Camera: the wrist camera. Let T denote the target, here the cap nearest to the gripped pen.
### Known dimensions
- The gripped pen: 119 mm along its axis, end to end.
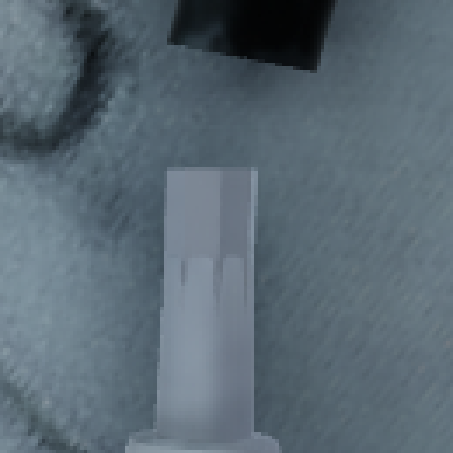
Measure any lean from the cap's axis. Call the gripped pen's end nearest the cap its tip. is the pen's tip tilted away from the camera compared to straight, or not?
yes
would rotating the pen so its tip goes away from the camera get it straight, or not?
no
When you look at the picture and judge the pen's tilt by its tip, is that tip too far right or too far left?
The tip is too far left.
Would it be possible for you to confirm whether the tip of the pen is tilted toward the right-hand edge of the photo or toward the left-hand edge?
It is tilted toward the left-hand edge.
